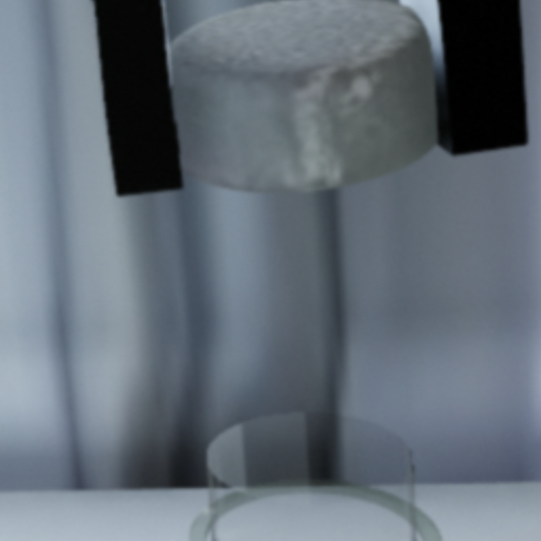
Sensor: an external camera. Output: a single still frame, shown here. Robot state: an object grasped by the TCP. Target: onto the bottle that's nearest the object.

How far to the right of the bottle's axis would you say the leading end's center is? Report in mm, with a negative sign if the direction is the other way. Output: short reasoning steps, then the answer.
Leading end at [302, 138], bottle at [307, 455]
Gap along the axis ≈ 36.9 mm
Pushed straight on, it lands at [321, 450]
Its miss has a component of 14.7 px right
Scale that way ≈ 9.22 px/mm
Offset = 14.7 / 9.22 = 1.6 mm
Final answer: +1.6

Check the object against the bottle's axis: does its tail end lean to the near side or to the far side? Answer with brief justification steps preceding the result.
If it were straight, the object would be seen about 75° from end-on
It's seen about 67° from end-on
Its tail end leans 75 - 67 = 8° to the near side, so its leading end points to the far side
Final answer: Near side

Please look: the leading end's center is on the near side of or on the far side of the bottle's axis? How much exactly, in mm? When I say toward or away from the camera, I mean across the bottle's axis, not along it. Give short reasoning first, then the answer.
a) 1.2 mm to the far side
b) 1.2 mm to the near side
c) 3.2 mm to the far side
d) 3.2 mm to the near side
Leading end at [302, 138], bottle at [307, 455]
Gap along the axis ≈ 36.9 mm
Pushed straight on, it lands at [321, 450]
Its miss has a component of 5.1 px to the far side
Scale that way ≈ 4.09 px/mm
Offset = 5.1 / 4.09 = 1.2 mm
Final answer: a

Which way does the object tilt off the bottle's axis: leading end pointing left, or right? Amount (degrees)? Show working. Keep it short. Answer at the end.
Leading end at [302, 138]
10 mm back along its center line: [293, 51]
If it were straight, that would be at [297, 47]
The difference has a component of 3.8 px left
At about 9.97 px/mm, that's 3.8 / 9.97 = 0.4 mm
Its tail end leans asin(0.4 / 10) = 2° that way, so its leading end points right
Final answer: 2 degrees right
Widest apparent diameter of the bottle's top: 206 px
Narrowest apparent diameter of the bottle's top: 91 px
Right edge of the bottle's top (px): [413, 455]
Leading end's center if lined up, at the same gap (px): [287, 142]
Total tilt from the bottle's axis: 8 degrees
